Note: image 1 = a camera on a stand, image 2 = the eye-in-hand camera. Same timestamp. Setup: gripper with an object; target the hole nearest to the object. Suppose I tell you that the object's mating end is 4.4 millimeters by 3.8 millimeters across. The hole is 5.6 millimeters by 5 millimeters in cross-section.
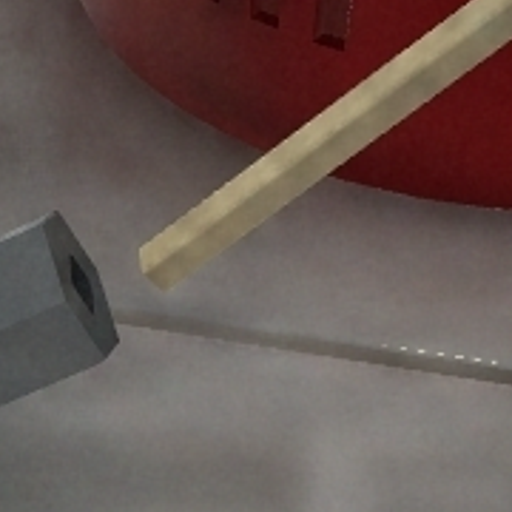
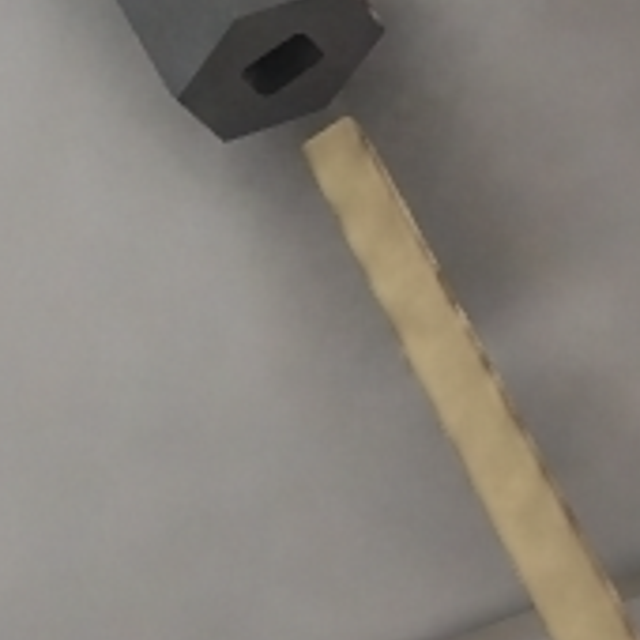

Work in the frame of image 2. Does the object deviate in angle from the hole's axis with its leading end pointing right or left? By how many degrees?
right, 2 deg

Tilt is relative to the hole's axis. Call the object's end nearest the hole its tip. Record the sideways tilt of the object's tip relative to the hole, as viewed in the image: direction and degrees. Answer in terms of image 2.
Right, 2°

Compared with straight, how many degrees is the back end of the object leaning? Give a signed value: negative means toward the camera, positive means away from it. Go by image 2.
-15°

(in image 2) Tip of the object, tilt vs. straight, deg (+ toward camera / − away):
-15°

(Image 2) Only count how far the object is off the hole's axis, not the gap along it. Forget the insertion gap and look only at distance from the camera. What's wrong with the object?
Too far from the camera.

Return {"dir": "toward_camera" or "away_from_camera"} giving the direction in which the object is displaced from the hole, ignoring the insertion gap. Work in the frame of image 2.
{"dir": "away_from_camera"}
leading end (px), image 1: (153, 270)
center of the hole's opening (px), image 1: (81, 284)
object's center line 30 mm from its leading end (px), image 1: (390, 94)
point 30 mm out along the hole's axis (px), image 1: (357, 163)
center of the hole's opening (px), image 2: (282, 65)
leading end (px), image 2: (335, 145)
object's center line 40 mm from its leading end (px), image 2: (545, 540)
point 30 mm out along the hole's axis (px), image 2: (476, 386)
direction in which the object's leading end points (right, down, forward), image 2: [-0.40, -0.65, 0.65]
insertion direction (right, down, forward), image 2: [-0.49, -0.76, 0.43]
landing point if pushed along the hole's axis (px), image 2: (293, 75)
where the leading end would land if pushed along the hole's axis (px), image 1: (90, 297)

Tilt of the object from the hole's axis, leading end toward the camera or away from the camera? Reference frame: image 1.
away

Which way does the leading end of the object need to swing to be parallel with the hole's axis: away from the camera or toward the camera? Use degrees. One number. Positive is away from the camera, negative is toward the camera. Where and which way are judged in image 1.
-9
